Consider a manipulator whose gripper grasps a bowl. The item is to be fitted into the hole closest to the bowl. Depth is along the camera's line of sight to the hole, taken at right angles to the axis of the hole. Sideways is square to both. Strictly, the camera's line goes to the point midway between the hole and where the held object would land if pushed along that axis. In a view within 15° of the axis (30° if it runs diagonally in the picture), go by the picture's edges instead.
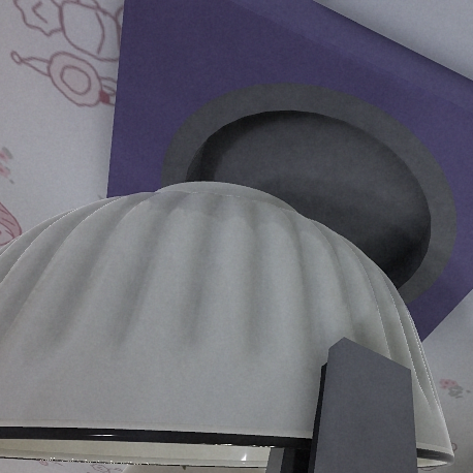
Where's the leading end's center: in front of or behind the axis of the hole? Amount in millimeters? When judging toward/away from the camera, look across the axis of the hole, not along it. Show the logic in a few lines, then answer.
Leading end at (226, 225), hole at (305, 225)
Gap along the axis ≈ 25.4 mm
Pushed straight in, it lands at (251, 176)
Its miss has a component of 24.3 px toward the viewer
Scale that way ≈ 2.26 px/mm
Offset = 24.3 / 2.26 = 10.8 mm
Answer: in front, 10.8 mm
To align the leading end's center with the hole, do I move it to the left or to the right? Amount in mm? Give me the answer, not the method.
right, 22.9 mm
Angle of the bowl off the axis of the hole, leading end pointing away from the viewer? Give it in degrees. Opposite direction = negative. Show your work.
If it were straight, the bowl would be seen about 45° from end-on
It's seen about 63° from end-on
Its tail end leans 63 - 45 = 18° away from the viewer, so its leading end points toward the viewer
Answer: -18
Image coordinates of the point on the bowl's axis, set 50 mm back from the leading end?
(201, 404)
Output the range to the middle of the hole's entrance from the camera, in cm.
17.3 cm
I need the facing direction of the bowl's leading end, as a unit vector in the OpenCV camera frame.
[0.02, -0.90, 0.43]
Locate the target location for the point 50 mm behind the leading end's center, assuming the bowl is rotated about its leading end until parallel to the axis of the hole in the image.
(150, 370)
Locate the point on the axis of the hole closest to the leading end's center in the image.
(287, 277)
